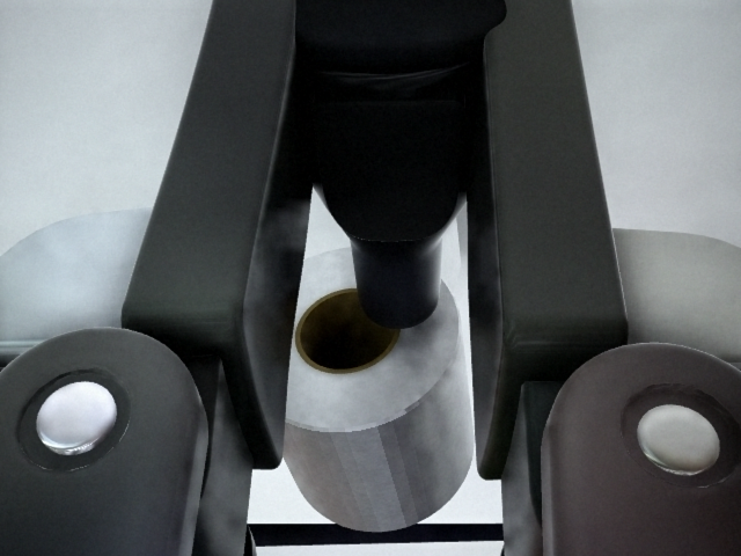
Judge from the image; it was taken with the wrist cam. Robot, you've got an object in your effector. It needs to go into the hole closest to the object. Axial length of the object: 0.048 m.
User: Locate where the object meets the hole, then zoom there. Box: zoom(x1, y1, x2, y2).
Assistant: zoom(200, 40, 600, 440)
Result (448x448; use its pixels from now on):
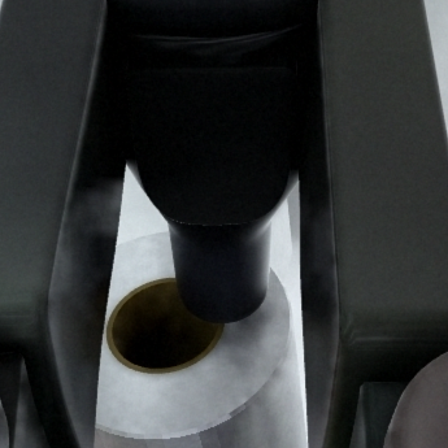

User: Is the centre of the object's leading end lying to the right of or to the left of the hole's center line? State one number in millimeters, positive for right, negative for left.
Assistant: 7.7

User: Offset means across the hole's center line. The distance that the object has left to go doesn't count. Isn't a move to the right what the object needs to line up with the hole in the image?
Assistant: No

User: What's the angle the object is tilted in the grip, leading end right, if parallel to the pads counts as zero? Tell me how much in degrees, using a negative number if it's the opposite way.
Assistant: 1

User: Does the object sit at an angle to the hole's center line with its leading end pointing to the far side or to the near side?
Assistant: far side

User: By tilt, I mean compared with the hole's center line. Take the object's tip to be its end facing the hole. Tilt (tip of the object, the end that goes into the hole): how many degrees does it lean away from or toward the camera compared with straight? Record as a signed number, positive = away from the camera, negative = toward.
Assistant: 11°

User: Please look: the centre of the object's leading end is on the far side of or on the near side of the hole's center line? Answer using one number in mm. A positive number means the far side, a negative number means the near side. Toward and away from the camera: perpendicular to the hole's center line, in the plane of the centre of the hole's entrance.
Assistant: 1.1

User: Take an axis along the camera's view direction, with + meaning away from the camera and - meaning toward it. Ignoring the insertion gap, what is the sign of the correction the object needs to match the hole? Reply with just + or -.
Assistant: -
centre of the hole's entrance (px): [165, 323]
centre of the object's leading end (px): [222, 284]
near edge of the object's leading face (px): [232, 324]
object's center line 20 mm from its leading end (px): [219, 185]
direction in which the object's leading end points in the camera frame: [0.04, 0.50, 0.86]
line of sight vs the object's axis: 29°
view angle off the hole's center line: 38°
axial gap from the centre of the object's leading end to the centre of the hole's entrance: 3.2 mm
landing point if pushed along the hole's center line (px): [225, 301]
